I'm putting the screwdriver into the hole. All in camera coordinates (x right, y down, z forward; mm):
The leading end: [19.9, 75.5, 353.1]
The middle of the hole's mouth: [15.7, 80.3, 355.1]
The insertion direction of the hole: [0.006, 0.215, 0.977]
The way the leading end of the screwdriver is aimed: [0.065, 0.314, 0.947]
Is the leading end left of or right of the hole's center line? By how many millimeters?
right, 4.2 mm

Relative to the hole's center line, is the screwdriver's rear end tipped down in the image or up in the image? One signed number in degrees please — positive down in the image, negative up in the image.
-5.9

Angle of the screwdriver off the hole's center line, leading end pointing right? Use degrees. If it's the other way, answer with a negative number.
+3.4

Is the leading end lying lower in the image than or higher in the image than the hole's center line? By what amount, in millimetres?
higher, 4.2 mm
